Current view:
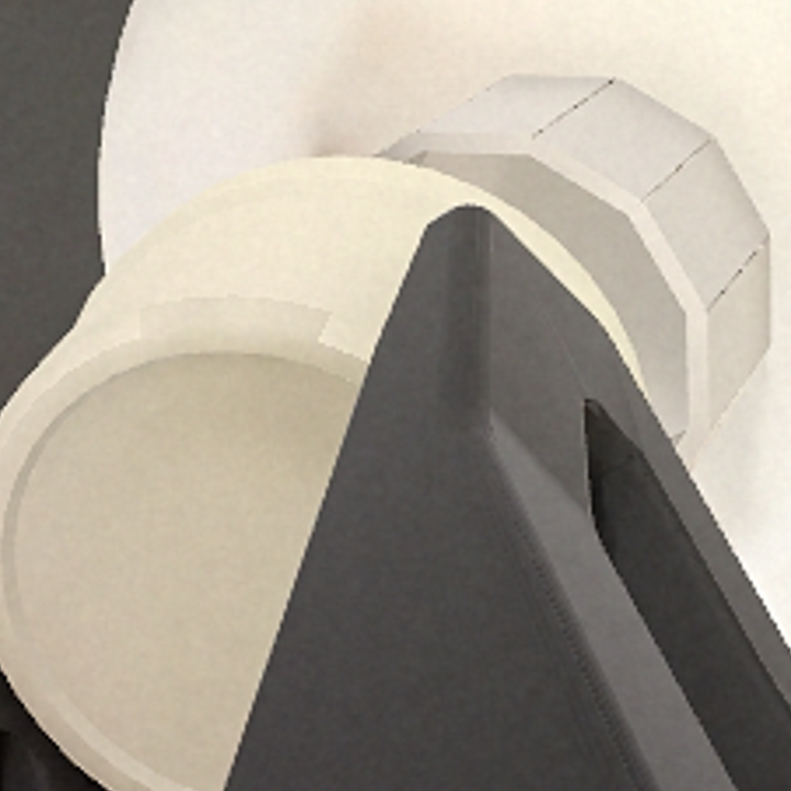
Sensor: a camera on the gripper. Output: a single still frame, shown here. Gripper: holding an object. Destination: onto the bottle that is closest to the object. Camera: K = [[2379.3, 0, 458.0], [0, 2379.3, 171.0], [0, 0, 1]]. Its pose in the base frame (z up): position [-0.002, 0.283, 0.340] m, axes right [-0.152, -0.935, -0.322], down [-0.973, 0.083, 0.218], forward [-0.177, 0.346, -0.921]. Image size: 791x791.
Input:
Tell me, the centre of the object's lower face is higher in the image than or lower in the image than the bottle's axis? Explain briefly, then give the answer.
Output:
Leading end at (362, 428), bottle at (482, 358)
Gap along the axis ≈ 3.3 mm
Pushed straight on, it lands at (378, 413)
Its miss has a component of 66.2 px toward the bottom of the picture
Scale that way ≈ 13.78 px/mm
Offset = 66.2 / 13.78 = 4.8 mm
Answer: Lower
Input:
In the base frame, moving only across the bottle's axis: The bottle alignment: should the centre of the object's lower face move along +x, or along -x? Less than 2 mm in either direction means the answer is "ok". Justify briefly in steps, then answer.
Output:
Move right ≈ 7.6 mm, along [-0.16, -0.99, 0.00]
Move toward the bottom of the picture ≈ -4.8 mm, along [-0.99, 0.16, 0.00]
x: 7.6 × -0.16 + -4.8 × -0.99 = 3.5 mm
Answer: +x
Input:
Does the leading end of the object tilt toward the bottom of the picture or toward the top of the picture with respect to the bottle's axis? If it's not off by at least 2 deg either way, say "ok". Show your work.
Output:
Leading end at (362, 428)
20 mm back along its center line: (279, 556)
If it were straight, that would be at (244, 532)
The difference has a component of 20.7 px toward the bottom of the picture
At about 15.42 px/mm, that's 20.7 / 15.42 = 1.3 mm
Its tail end leans asin(1.3 / 20) = 4° that way, so its leading end points toward the top of the picture
Answer: Up
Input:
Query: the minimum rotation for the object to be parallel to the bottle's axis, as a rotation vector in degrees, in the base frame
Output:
[-6, 5, 0]
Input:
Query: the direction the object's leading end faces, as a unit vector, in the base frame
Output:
[0.08, 0.10, -0.99]
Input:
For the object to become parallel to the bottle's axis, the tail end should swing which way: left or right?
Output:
Left
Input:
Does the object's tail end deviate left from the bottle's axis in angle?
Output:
No
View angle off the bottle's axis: 25 deg
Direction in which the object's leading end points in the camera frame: [0.21, -0.29, 0.93]
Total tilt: 8 deg
